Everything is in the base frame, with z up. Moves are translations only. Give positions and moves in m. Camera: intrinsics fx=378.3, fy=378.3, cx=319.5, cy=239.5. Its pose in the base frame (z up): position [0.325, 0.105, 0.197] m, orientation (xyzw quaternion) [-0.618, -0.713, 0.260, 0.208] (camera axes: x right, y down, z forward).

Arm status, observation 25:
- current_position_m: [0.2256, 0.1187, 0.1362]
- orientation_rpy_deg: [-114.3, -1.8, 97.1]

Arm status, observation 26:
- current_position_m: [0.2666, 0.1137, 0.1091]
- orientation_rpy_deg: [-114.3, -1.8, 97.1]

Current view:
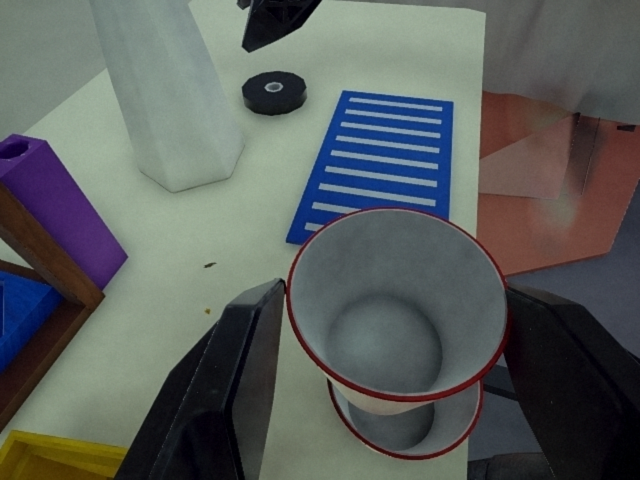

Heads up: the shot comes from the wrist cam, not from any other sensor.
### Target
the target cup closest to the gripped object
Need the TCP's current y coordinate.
0.1137 m
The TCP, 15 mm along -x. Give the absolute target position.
[0.2516, 0.1137, 0.1091]
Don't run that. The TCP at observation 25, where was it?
[0.2256, 0.1187, 0.1362]
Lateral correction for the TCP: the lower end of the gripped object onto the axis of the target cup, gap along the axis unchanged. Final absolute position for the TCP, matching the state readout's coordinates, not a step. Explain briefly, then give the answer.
Now at [0.2666, 0.1137, 0.1091]
Move by [0.0014, 0.0083, 0.0000]
x: 0.2666 + 0.0014 = 0.2680
y: 0.1137 + 0.0083 = 0.1220
z: 0.1091 + 0.0000 = 0.1091
So: [0.2680, 0.1220, 0.1091]
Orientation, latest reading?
[-114.3, -1.8, 97.1]
